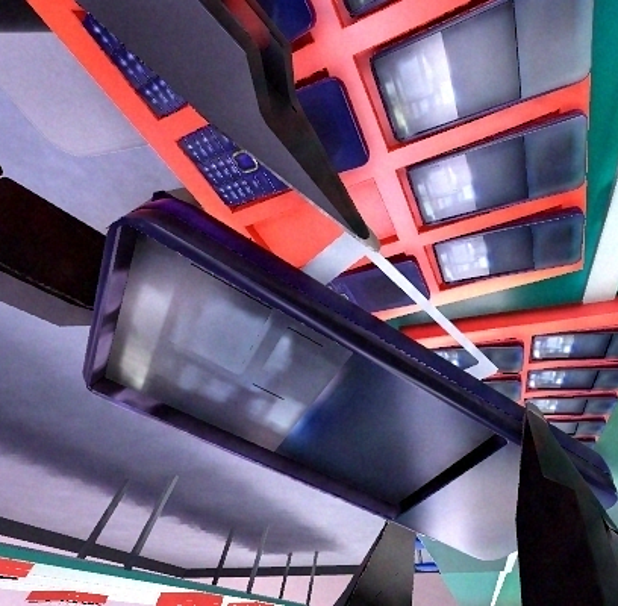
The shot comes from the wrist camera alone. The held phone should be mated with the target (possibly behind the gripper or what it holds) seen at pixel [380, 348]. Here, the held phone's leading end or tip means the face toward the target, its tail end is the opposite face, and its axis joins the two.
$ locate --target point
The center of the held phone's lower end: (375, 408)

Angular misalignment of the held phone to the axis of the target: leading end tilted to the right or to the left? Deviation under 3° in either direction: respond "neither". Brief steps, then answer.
Leading end at (375, 408)
10 mm back along its center line: (368, 440)
If it were straight, that would be at (372, 445)
The difference has a component of 3.9 px to the left
At about 4.04 px/mm, that's 3.9 / 4.04 = 1.0 mm
Its tail end leans asin(1.0 / 10) = 6° that way, so its leading end points to the right
So: Right

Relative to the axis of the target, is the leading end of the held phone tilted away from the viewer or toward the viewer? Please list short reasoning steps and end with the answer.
If it were straight, the held phone would be seen about 61° from end-on
It's seen about 50° from end-on
Its tail end leans 61 - 50 = 11° toward the viewer, so its leading end points away from the viewer
So: Away

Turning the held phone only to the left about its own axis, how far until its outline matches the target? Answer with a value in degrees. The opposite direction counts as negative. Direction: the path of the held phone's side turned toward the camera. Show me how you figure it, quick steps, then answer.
Across its leading end, its midline runs from (135, 282) to (539, 494)
Matched to the target, that would run from (164, 225) to (496, 512)
So it's rolled about 16° to the left
So: -16

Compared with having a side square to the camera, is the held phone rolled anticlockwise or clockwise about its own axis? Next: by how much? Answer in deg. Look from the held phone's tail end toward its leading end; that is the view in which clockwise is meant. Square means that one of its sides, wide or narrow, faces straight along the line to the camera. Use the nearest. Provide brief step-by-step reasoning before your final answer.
Across its leading end, its midline runs from (135, 282) to (539, 494)
Square to the camera, that would run from (139, 363) to (595, 449)
So it's rolled about 24° clockwise
So: 24° clockwise
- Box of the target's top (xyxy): [236, 225, 501, 414]
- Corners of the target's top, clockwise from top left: (236, 321), (351, 225), (501, 370), (396, 414)
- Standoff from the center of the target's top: 21.1 mm
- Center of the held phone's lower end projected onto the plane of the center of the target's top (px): (380, 348)
